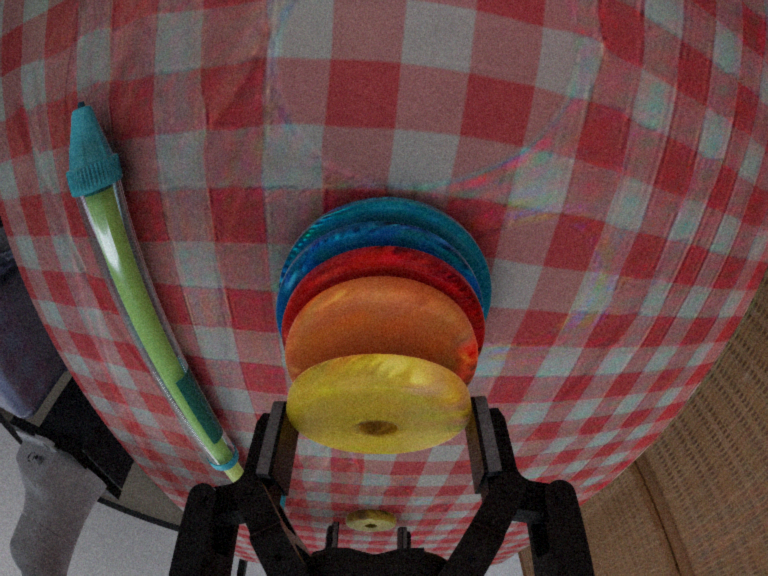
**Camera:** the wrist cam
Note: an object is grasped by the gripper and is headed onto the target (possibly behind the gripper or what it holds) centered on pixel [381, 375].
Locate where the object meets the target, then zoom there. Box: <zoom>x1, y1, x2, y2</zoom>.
<zoom>230, 120, 610, 500</zoom>
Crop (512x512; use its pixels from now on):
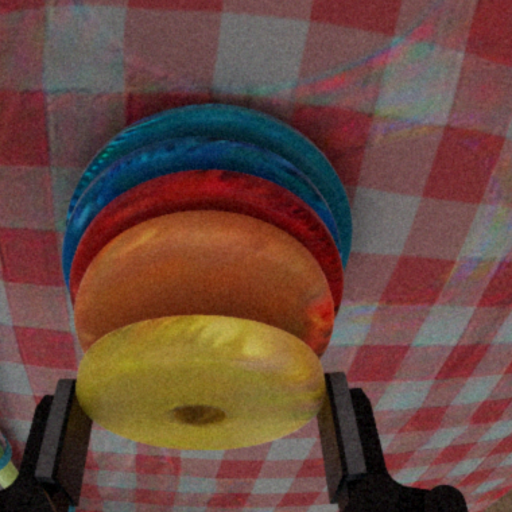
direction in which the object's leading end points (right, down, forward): [0.00, -0.70, 0.71]
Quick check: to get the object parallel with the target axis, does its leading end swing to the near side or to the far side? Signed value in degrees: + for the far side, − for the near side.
12
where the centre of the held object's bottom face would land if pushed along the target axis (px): [200, 356]
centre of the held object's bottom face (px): [200, 376]
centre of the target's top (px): [204, 344]
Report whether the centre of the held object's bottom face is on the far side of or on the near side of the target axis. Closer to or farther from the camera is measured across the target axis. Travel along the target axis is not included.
far side
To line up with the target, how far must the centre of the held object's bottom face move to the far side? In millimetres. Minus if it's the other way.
-6.0
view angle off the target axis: 48°
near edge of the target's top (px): [204, 238]
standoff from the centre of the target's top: 8.8 mm
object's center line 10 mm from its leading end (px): [200, 404]
